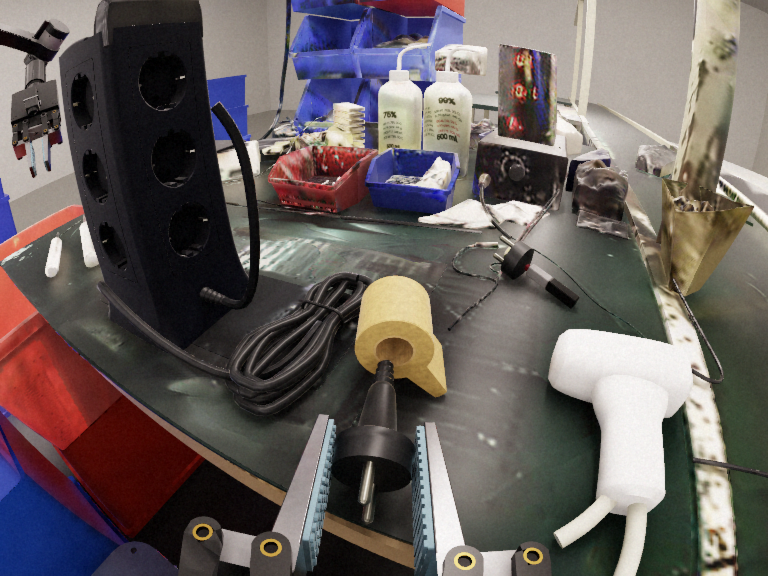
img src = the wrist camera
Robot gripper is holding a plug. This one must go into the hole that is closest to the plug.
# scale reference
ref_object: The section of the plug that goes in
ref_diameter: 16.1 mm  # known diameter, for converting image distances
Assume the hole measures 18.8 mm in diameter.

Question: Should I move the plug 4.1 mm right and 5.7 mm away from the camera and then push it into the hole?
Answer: No. That move goes the wrong way. Tilt the plug's back end 3.2° right, pivoting on its leading end. Shift the plug 4.1 mm right and 5.7 mm towards the camera. Then push it straight in.
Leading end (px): (386, 362)
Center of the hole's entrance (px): (394, 351)
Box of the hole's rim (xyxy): [375, 337, 413, 365]
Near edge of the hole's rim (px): (395, 337)
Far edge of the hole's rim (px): (393, 365)
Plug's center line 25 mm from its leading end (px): (381, 399)
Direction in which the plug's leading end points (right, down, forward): [0.10, -0.56, 0.83]
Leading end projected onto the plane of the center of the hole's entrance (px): (386, 359)
